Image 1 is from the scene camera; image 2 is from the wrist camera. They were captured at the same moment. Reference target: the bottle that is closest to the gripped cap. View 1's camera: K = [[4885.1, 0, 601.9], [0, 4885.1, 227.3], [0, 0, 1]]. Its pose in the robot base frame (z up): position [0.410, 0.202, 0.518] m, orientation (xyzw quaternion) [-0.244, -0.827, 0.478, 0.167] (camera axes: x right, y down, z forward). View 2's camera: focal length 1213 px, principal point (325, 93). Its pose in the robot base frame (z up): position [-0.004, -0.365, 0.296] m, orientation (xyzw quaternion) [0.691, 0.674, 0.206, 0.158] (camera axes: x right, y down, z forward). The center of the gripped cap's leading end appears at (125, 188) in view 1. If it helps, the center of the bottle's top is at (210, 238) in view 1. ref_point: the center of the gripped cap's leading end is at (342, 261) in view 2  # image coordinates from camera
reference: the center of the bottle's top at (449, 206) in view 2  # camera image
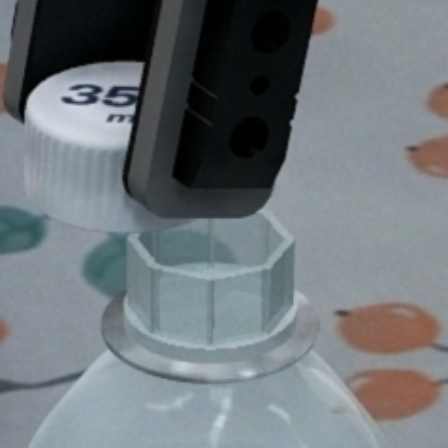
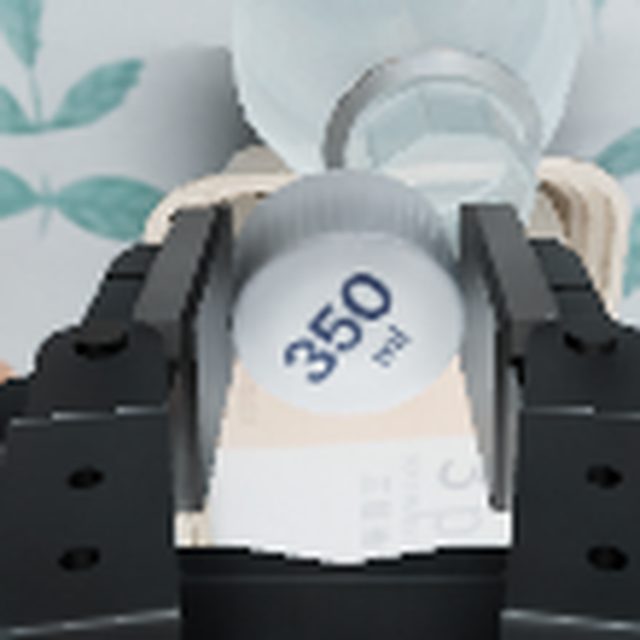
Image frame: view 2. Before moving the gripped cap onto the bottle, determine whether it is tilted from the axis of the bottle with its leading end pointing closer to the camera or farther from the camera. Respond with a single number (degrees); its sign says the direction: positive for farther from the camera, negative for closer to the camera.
2
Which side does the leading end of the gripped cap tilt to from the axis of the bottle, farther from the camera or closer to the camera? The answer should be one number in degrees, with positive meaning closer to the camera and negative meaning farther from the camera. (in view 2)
-2
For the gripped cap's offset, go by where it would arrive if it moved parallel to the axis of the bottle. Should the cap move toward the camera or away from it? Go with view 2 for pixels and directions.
toward
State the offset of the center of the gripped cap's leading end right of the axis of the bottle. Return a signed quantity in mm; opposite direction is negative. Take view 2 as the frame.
-15.5
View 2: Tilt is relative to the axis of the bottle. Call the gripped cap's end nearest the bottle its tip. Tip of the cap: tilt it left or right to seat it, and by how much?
Left by 2°
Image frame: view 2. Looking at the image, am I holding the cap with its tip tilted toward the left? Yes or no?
No
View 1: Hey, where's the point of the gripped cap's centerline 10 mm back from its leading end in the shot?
(125, 128)
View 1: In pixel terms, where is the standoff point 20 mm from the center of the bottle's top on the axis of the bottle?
(211, 118)
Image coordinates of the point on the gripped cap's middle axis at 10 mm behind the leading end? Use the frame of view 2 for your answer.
(346, 308)
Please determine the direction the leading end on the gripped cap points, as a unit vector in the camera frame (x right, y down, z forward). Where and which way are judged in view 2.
[-0.04, -0.48, 0.88]
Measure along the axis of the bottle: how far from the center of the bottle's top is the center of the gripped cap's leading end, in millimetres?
3.0 mm
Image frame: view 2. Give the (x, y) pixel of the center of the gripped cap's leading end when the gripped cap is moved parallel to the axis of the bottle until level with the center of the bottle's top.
(341, 247)
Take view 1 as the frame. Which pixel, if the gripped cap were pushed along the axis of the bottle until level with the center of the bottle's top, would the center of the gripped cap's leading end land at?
(125, 206)
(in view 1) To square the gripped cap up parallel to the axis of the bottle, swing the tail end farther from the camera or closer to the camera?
Closer
